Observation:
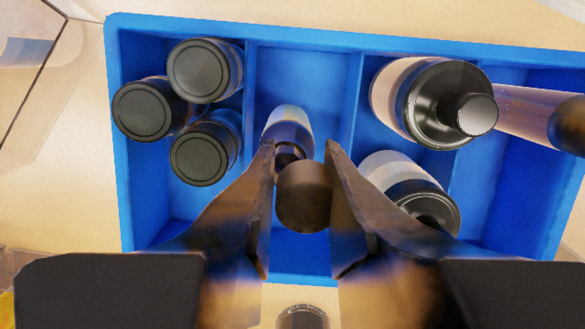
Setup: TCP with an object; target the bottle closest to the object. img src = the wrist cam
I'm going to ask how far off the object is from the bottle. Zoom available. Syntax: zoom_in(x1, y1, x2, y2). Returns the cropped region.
zoom_in(230, 120, 360, 250)
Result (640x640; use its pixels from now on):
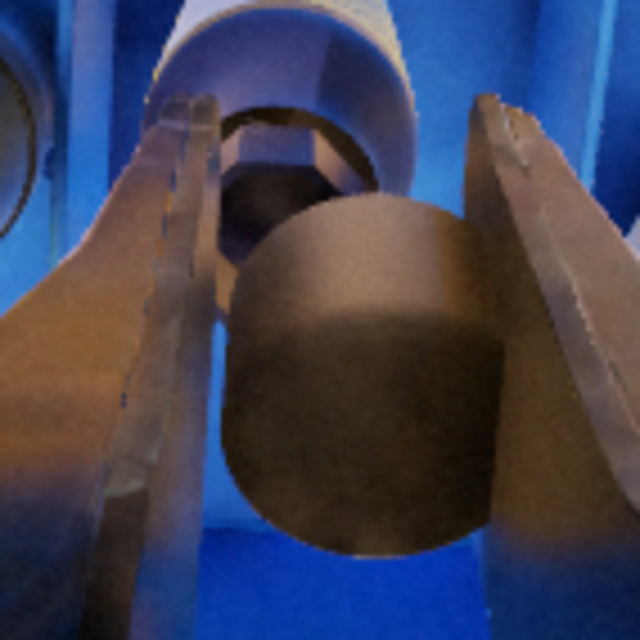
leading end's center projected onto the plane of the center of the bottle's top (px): (364, 239)
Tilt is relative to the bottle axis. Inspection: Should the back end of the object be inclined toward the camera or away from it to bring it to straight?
The back end should be inclined 13° toward the camera.
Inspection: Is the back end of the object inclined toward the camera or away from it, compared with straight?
The back end is inclined 13° away from the camera.
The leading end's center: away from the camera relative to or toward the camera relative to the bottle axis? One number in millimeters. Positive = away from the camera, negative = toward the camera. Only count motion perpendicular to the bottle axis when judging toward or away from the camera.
-1.2
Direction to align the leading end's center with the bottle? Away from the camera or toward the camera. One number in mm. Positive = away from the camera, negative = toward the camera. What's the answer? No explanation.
+1.2
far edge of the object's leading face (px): (373, 432)
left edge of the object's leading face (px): (228, 320)
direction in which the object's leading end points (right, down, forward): [0.00, -0.50, 0.86]
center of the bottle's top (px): (272, 251)
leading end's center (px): (373, 317)
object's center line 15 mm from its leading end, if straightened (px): (380, 380)
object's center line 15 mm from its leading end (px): (379, 414)
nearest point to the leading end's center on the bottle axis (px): (266, 331)
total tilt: 13°
